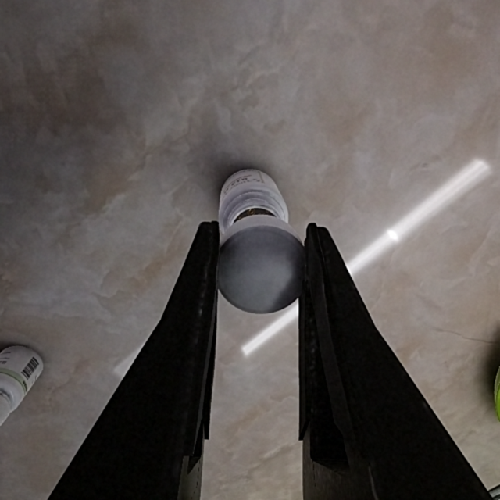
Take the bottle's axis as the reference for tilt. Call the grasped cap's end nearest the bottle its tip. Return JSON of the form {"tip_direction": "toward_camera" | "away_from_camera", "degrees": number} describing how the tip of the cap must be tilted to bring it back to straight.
{"tip_direction": "toward_camera", "degrees": 5}

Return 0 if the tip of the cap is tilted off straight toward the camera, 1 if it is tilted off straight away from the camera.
1

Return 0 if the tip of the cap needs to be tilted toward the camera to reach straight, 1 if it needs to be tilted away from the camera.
0

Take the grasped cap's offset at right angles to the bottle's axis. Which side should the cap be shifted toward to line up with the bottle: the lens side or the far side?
the far side
